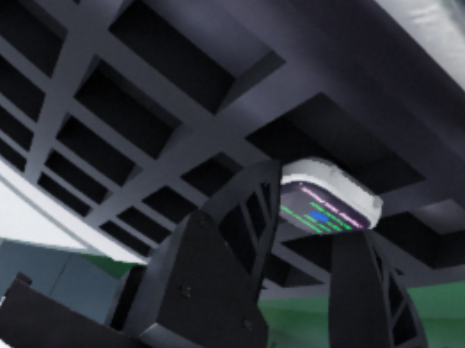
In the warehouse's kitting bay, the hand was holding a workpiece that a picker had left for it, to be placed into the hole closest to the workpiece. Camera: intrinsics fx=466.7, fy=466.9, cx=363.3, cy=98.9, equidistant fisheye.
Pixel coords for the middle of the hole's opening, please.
(331, 158)

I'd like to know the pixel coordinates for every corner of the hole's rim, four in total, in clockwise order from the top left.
(242, 137), (321, 90), (428, 179), (339, 207)

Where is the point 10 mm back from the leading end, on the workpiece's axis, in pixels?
(311, 207)

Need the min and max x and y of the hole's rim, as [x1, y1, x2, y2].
[242, 90, 428, 207]

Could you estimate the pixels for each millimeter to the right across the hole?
2.5

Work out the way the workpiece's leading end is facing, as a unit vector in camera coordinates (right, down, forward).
[0.31, -0.75, 0.58]

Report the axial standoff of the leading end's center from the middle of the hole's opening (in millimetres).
15 mm

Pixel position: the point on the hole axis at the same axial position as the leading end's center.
(320, 189)

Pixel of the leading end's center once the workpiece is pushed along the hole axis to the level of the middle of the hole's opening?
(332, 153)

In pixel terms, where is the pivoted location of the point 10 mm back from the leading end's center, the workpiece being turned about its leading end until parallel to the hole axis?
(313, 207)

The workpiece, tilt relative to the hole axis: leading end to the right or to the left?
right

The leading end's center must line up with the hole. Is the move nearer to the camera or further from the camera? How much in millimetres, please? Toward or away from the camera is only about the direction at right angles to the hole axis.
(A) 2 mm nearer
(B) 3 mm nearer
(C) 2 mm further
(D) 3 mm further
D

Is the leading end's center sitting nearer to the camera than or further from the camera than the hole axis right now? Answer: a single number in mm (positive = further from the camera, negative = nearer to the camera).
-3

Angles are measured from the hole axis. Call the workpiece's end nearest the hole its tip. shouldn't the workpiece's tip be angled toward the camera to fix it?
no
